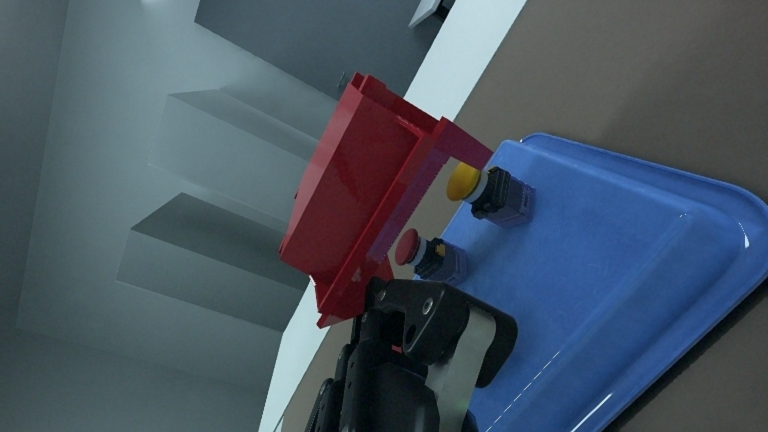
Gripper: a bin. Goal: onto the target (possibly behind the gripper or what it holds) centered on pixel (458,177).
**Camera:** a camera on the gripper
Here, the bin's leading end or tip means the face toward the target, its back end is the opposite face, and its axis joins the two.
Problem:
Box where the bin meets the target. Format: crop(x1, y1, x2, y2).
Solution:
crop(260, 30, 590, 360)
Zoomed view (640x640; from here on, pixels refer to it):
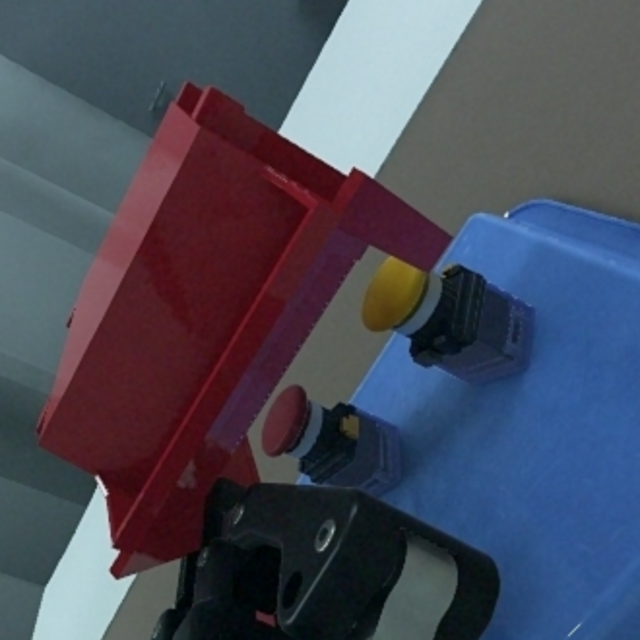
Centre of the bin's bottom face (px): (292, 316)
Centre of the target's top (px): (384, 286)
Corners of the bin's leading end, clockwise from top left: (320, 166), (455, 238), (251, 535), (208, 356)
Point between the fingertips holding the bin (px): (231, 514)
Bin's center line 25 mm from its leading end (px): (239, 289)
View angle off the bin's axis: 68°
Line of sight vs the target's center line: 65°
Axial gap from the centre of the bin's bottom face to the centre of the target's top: 0.0355 m
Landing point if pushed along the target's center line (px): (364, 352)
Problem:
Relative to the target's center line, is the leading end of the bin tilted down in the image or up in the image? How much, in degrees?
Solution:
Down, 1°
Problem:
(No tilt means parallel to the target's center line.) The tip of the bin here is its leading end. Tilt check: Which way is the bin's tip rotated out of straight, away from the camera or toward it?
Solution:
The tip is rotated 3° away from the camera.
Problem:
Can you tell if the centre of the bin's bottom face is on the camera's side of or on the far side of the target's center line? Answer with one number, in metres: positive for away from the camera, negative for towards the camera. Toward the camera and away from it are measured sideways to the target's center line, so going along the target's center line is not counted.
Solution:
-0.0137
